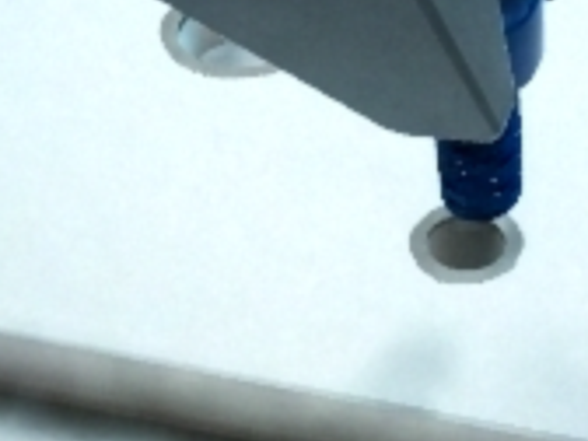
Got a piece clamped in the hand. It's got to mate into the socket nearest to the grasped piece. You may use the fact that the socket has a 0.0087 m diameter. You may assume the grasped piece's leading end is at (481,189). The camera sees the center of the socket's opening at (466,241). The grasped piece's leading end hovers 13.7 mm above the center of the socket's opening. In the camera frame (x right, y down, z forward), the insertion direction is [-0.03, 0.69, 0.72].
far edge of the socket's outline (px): (466,214)
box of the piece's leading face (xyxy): [440, 156, 522, 223]
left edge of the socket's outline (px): (425,240)
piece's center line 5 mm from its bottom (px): (479,159)
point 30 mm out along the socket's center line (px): (470,15)
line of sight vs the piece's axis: 35°
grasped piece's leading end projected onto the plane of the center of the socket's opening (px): (478,283)

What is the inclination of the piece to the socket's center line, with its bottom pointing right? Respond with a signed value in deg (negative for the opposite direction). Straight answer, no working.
4

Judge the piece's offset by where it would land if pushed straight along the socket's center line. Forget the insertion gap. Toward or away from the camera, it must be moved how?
Away from the camera

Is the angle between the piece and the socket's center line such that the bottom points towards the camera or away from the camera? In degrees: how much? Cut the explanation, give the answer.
12° away

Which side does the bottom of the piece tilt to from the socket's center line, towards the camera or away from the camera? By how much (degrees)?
12° away
